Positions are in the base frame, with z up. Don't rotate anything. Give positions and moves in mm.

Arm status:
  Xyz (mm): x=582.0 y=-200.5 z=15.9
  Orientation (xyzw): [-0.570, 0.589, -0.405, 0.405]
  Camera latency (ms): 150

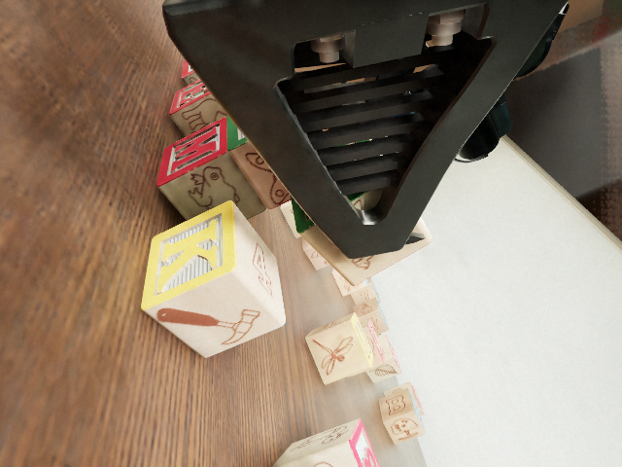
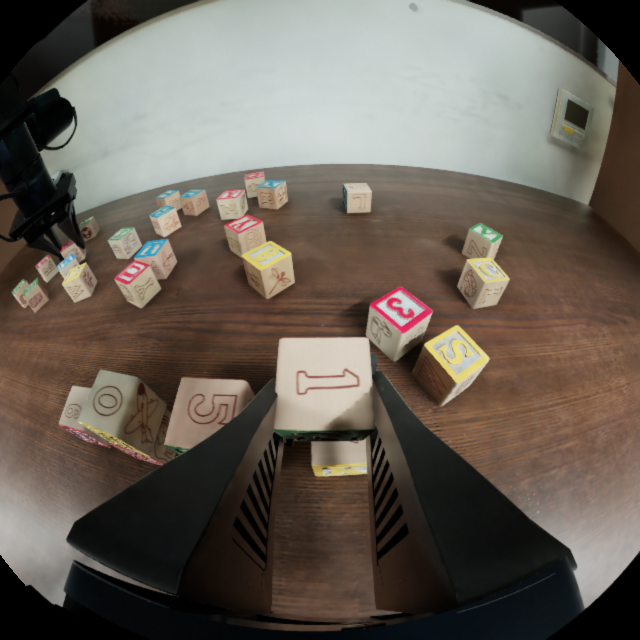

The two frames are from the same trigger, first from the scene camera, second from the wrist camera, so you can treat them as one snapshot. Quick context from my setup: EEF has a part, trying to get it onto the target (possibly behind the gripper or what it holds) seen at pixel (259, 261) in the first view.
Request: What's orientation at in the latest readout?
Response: [-0.570, 0.589, -0.405, 0.405]

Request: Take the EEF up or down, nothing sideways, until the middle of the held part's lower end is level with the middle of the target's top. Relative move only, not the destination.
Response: x=0.0 y=0.0 z=-18.7
